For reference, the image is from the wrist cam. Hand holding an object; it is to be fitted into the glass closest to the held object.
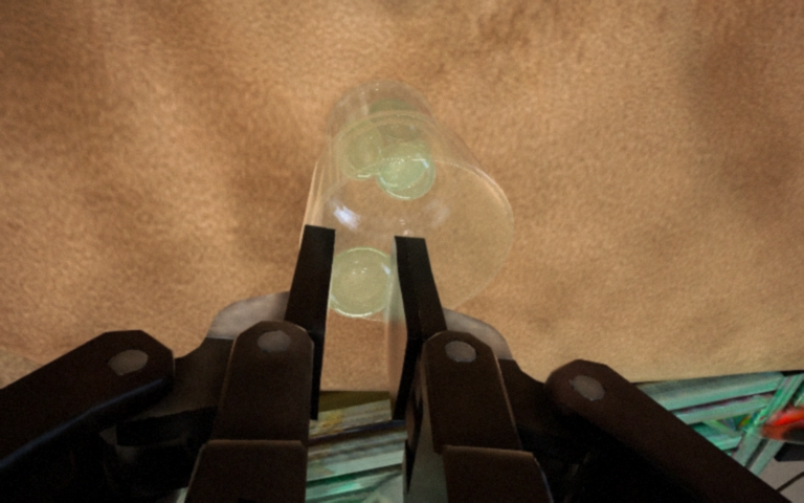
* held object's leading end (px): (359, 274)
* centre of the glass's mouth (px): (409, 249)
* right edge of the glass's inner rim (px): (508, 231)
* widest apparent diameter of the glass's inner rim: 204 px
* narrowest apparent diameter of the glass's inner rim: 153 px
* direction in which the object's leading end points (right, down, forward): [-0.12, -0.50, 0.86]
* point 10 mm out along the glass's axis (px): (415, 277)
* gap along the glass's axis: 3.0 mm
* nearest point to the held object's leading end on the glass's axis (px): (411, 257)
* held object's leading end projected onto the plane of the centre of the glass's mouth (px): (358, 266)

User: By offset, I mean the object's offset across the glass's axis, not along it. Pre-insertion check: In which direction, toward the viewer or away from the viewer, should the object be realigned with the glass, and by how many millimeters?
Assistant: Toward the viewer, 2.6 mm

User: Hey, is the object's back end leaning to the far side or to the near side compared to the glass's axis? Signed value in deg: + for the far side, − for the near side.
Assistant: -11

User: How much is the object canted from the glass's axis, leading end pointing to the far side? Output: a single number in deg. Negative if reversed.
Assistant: 11

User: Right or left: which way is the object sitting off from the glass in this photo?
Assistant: left

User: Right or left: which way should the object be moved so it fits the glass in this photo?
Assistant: right
